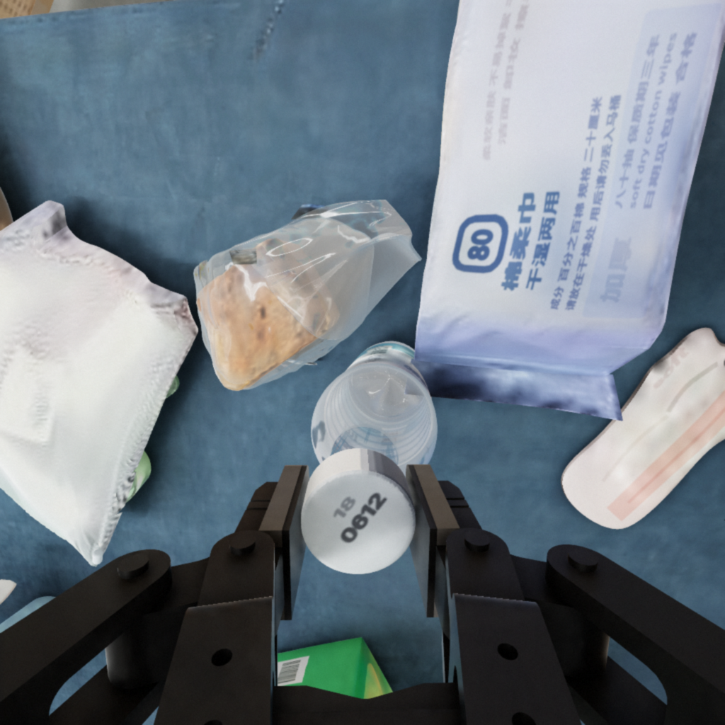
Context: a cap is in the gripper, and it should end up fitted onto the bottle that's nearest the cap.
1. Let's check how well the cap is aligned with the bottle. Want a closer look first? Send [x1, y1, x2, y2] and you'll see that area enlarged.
[250, 380, 470, 600]
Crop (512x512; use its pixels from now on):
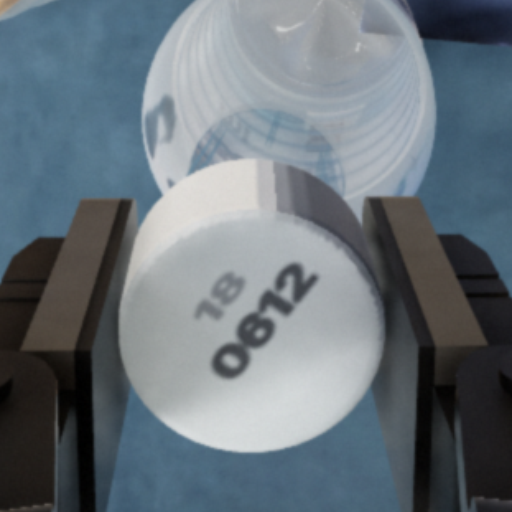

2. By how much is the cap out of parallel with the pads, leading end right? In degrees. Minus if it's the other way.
0

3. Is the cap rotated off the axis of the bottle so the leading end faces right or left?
Left

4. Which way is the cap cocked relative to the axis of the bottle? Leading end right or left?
Left

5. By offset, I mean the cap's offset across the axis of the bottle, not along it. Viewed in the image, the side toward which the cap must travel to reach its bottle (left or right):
Left

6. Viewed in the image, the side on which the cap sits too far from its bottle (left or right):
Right

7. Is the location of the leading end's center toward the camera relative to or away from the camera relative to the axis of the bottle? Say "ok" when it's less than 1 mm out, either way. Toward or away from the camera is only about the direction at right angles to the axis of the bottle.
Toward

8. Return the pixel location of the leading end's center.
(250, 266)

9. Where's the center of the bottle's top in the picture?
(254, 218)

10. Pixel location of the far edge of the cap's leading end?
(219, 370)

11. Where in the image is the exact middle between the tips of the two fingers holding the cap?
(250, 290)

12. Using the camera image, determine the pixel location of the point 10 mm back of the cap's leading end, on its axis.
(251, 309)

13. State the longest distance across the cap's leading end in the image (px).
237

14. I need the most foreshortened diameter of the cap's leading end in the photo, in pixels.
217

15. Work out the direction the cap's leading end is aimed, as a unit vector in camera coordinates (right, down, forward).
[-0.02, -0.19, 0.98]

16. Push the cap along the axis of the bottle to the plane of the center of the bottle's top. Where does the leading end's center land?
(272, 195)

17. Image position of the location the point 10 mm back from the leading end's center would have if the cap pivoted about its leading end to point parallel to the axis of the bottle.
(238, 308)
